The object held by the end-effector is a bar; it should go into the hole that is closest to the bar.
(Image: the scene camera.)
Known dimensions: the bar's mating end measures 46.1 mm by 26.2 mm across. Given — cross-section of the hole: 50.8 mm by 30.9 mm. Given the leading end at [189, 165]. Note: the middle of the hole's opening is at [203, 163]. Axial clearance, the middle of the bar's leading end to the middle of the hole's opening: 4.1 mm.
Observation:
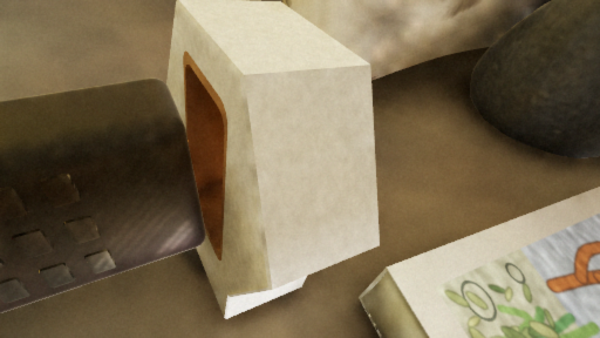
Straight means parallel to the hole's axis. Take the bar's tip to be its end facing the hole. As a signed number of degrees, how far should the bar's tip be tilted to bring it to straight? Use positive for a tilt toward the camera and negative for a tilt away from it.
-7°
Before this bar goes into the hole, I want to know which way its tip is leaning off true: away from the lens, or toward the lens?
Toward the lens
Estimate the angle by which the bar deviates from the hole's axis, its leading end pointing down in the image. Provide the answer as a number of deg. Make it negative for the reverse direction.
-3
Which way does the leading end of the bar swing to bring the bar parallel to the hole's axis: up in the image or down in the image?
down
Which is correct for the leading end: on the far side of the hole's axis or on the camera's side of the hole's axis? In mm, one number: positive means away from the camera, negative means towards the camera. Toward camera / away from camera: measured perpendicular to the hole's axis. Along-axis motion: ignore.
-0.1
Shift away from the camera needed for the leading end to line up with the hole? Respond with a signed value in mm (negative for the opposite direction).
0.1
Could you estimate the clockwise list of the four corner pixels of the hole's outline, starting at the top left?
[184, 57], [225, 117], [219, 257], [190, 191]
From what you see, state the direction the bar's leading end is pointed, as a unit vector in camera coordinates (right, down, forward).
[0.90, -0.26, 0.36]
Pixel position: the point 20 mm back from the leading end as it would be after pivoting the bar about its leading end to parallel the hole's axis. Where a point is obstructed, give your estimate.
[111, 180]
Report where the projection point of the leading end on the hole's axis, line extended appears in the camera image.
[189, 166]
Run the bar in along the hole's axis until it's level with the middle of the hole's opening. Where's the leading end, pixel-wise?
[203, 162]
